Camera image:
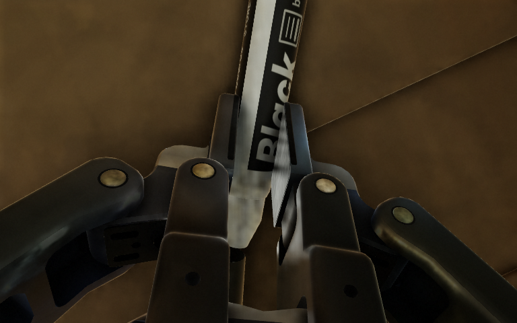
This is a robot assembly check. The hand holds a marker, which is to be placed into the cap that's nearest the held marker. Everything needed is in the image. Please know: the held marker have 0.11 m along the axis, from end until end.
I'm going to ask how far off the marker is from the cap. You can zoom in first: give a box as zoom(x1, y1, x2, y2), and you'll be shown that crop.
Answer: zoom(160, 120, 330, 290)
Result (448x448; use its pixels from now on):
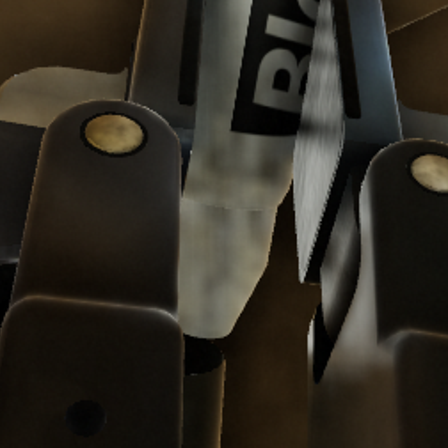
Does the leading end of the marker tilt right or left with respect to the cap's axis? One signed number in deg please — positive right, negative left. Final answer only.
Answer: -1
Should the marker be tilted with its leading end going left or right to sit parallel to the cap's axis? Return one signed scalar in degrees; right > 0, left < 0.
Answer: 1
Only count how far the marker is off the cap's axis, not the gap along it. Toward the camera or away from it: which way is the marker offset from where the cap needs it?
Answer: Away
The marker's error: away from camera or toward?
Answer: Away from the camera.
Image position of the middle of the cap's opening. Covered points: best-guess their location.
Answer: x=167, y=352
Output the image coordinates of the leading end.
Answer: x=201, y=325
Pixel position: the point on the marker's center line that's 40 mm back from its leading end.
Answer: x=251, y=31
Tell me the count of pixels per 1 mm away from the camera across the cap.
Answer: 3.1
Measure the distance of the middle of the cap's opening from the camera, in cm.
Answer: 13.5 cm
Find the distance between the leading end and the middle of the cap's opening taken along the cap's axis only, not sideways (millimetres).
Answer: 3.2 mm
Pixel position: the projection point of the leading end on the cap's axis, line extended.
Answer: x=171, y=329
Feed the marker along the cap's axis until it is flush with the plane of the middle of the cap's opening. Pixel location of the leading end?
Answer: x=197, y=348
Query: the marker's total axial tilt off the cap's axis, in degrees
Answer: 1°
